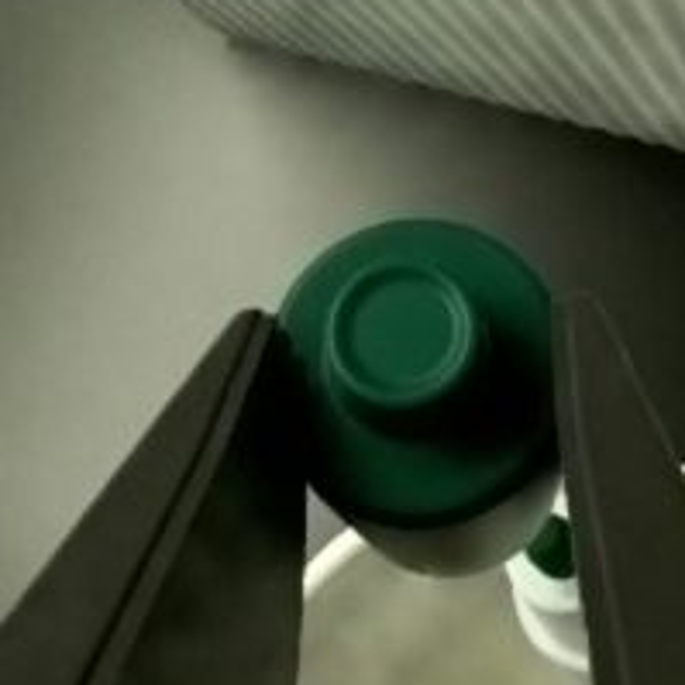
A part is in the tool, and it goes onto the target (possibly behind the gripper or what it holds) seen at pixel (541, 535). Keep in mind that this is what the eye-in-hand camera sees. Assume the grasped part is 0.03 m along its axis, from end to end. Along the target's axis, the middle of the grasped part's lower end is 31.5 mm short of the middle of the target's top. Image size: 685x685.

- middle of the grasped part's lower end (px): (448, 460)
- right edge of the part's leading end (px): (563, 458)
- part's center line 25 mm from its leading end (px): (406, 348)
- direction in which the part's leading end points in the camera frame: [0.20, 0.55, 0.81]
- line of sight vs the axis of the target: 14.9 degrees
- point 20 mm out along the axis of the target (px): (482, 504)
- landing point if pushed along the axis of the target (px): (546, 517)

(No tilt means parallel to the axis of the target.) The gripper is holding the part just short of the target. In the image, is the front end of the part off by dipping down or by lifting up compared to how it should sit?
down

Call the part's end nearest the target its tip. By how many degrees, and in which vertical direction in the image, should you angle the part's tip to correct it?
5.5° up

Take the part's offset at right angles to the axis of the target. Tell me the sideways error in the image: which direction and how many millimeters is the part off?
Right, 0.6 mm

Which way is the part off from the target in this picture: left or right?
right

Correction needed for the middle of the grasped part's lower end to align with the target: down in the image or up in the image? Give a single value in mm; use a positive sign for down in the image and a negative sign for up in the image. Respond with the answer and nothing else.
1.5

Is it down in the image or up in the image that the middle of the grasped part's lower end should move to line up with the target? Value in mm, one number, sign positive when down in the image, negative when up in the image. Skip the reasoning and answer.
1.5

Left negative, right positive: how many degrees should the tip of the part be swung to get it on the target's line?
11.0°

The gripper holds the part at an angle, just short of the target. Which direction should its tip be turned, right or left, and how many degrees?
Right, 11.0 degrees
